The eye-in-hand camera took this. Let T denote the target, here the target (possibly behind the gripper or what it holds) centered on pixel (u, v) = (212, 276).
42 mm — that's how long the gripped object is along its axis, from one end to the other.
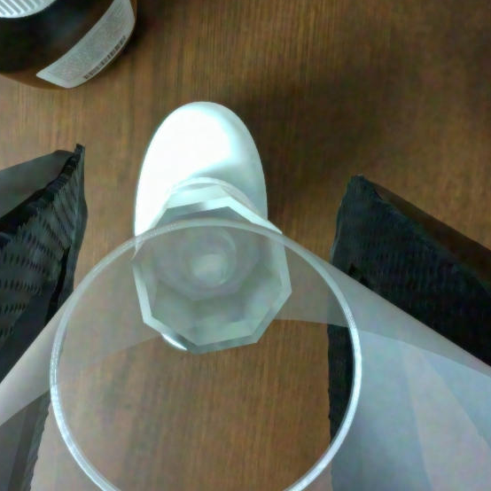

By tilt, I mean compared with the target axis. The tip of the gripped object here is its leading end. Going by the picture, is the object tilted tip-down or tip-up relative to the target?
tip-down
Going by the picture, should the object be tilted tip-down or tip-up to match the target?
tip-up
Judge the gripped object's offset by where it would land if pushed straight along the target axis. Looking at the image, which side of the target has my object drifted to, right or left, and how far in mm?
Left, 2.1 mm
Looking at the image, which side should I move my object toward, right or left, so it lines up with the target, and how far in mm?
Right, 2.1 mm
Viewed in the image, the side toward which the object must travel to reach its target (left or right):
Right
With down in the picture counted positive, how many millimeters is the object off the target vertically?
2.1 mm
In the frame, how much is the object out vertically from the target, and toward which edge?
2.1 mm, toward the bottom edge
